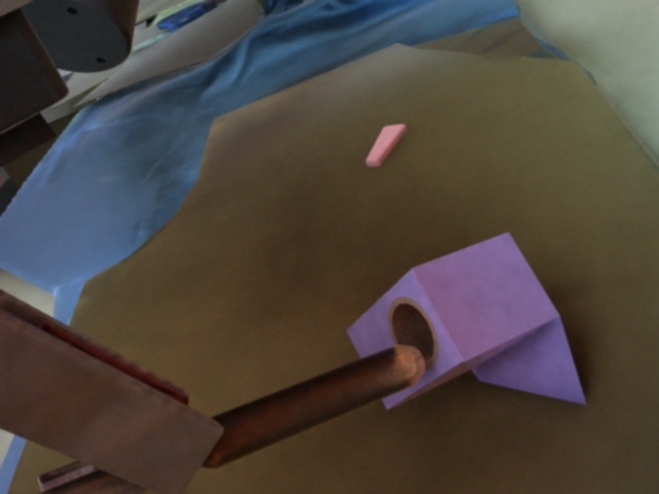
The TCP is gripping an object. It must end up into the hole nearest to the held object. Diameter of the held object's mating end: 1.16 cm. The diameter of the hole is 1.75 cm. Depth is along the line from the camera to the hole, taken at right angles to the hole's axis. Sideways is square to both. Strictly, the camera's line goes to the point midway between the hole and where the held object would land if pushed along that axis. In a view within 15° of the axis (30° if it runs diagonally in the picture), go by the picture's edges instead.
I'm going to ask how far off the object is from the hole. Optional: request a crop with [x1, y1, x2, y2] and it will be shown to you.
[240, 234, 500, 494]
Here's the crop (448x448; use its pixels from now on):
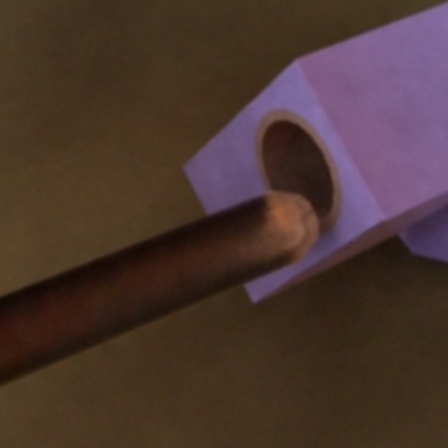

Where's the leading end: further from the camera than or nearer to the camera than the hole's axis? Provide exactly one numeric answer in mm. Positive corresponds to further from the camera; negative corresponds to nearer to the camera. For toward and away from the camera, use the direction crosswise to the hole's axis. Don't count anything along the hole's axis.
-1

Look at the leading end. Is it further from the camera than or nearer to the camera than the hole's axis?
Nearer

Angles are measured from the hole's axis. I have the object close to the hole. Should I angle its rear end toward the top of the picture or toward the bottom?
Bottom

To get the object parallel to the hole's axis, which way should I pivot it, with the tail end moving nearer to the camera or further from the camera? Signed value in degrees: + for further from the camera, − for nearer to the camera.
-4

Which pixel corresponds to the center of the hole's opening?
(296, 171)

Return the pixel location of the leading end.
(304, 217)

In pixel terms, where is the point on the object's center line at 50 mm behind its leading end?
(12, 337)

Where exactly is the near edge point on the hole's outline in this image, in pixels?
(325, 158)

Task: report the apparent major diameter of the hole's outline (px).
110 px

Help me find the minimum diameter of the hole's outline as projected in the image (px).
61 px

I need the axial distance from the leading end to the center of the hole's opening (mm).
3 mm

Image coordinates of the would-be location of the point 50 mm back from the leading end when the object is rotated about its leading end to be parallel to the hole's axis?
(25, 346)

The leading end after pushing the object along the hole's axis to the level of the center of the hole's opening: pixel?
(319, 210)
